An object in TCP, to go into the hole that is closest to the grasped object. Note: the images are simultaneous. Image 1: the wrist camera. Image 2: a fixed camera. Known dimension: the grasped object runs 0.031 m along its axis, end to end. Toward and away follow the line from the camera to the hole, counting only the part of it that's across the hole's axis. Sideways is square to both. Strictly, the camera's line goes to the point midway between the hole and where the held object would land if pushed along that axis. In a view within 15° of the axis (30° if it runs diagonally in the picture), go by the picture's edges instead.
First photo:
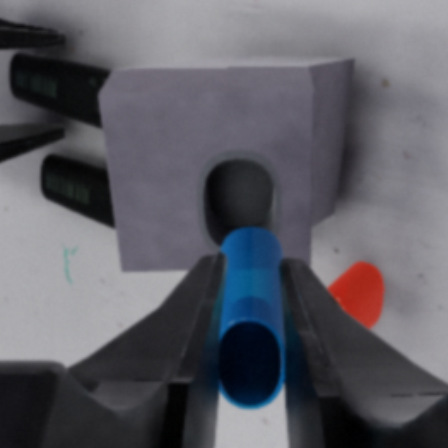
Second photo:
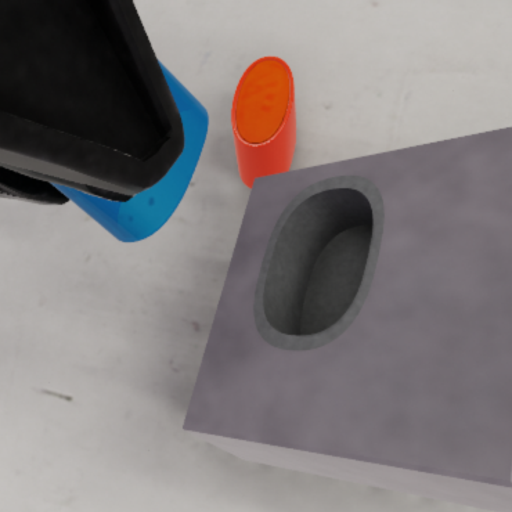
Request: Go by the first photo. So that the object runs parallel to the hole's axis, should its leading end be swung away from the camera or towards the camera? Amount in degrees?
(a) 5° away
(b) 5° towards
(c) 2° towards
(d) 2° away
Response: d

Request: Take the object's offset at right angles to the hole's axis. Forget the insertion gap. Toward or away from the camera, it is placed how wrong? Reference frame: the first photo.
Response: Too much toward the camera

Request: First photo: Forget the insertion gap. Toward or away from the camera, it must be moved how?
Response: Away from the camera

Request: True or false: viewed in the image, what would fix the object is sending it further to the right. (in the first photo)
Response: False

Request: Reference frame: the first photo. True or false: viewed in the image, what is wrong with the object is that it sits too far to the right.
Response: True
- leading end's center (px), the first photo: [251, 271]
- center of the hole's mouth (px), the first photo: [239, 206]
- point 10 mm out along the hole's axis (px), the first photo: [239, 224]
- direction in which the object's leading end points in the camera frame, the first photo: [-0.01, -0.47, 0.88]
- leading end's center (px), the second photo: [160, 171]
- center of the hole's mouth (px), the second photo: [315, 259]
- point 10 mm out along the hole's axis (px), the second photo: [289, 234]
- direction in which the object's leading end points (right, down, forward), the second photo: [0.65, 0.49, 0.59]
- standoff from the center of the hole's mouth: 40.8 mm
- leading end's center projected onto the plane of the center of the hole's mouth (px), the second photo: [293, 284]
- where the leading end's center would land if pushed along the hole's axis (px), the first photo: [251, 191]
